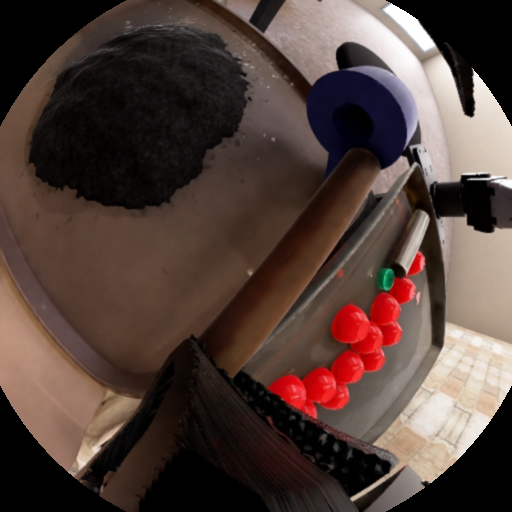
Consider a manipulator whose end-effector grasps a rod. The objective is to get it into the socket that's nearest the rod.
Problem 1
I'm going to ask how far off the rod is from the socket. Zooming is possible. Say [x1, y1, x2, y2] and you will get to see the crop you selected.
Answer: [220, 60, 450, 290]
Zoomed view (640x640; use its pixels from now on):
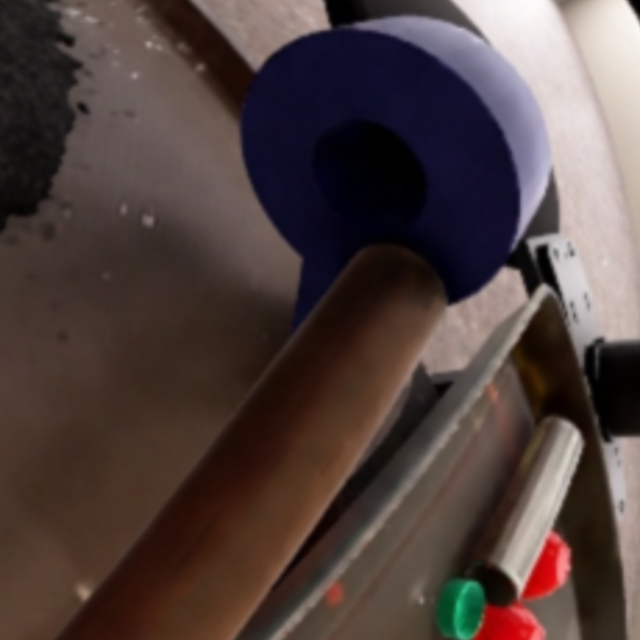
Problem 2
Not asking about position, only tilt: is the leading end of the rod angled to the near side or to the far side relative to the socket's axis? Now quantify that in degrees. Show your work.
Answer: Leading end at (398, 287)
50 mm back along its center line: (299, 432)
If it were straight, that would be at (280, 417)
The difference has a component of 3.2 px to the near side
At about 3.23 px/mm, that's 3.2 / 3.23 = 1.0 mm
Its tail end leans asin(1.0 / 50) = 1° that way, so its leading end points to the far side
=> far side, 1°
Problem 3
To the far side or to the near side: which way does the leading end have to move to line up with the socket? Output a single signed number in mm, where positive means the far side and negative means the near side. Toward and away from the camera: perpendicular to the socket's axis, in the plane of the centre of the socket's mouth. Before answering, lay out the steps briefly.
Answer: Leading end at (398, 287), socket at (367, 178)
Gap along the axis ≈ 3.2 mm
Pushed straight in, it lands at (404, 281)
Its miss has a component of 45.3 px to the far side
Scale that way ≈ 3.47 px/mm
Offset = 45.3 / 3.47 = 13.1 mm
=> -13.1
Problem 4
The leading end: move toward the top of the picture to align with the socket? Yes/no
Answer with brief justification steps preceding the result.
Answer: Leading end at (398, 287), socket at (367, 178)
Gap along the axis ≈ 3.2 mm
Pushed straight in, it lands at (404, 281)
Its miss has a component of 100.9 px toward the bottom of the picture
Scale that way ≈ 4.66 px/mm
Offset = 100.9 / 4.66 = 21.7 mm
=> yes
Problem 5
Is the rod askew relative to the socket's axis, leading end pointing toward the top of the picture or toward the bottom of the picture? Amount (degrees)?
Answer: up, 5°
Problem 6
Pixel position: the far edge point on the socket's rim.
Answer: (336, 212)
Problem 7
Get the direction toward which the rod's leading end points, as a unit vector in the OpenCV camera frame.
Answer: [0.63, -0.75, 0.21]
